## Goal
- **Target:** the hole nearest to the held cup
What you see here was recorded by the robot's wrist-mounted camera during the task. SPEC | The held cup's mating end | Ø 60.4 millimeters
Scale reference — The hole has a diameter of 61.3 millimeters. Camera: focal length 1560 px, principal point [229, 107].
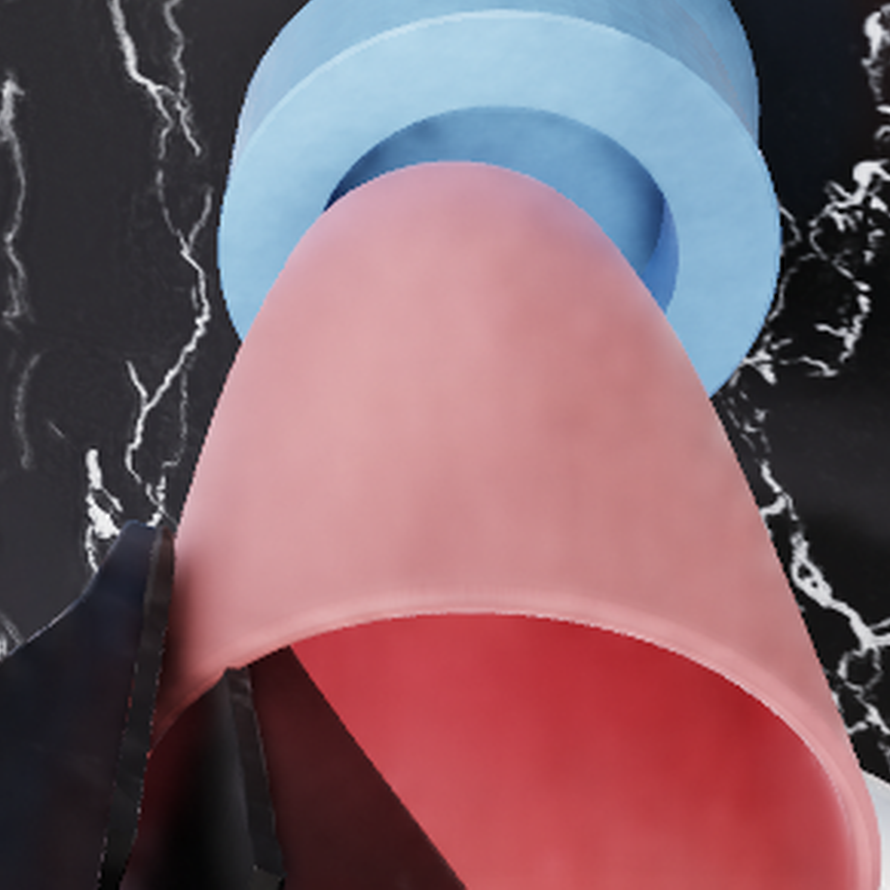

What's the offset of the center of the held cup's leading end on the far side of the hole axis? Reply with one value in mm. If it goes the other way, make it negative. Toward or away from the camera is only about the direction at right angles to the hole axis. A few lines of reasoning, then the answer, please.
Leading end at [452, 292], hole at [493, 265]
Gap along the axis ≈ 12.7 mm
Pushed straight in, it lands at [450, 250]
Its miss has a component of 17.7 px toward the camera
Scale that way ≈ 4.97 px/mm
Offset = 17.7 / 4.97 = 3.6 mm
Answer: -3.6
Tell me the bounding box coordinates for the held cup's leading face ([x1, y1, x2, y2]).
[296, 157, 611, 416]
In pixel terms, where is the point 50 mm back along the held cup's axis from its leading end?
[462, 502]
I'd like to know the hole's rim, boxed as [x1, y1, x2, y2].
[314, 105, 678, 409]
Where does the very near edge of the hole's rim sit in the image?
[483, 106]
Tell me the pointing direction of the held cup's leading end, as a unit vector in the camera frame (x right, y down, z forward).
[0.10, -0.46, 0.88]
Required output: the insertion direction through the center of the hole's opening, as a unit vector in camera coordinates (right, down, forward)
[0.10, -0.46, 0.88]
